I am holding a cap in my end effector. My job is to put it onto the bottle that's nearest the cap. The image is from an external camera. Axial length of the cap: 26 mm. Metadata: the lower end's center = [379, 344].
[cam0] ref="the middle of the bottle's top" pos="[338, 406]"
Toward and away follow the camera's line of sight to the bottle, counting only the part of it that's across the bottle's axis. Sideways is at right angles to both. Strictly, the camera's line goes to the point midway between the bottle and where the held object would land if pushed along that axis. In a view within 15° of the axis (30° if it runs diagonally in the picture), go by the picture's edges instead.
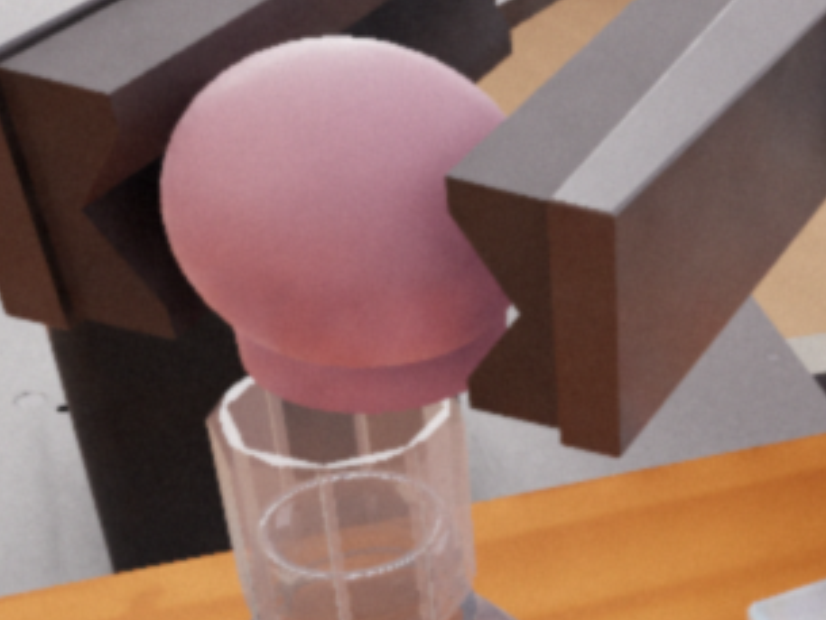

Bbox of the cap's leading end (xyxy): [241, 281, 508, 415]
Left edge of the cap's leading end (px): [240, 355]
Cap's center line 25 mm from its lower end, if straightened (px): [346, 58]
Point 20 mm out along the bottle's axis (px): [309, 194]
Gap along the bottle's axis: 6.2 mm
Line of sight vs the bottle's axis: 55°
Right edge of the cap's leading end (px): [507, 335]
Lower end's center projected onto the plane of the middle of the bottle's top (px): [386, 404]
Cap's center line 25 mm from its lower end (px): [346, 61]
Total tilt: 1°
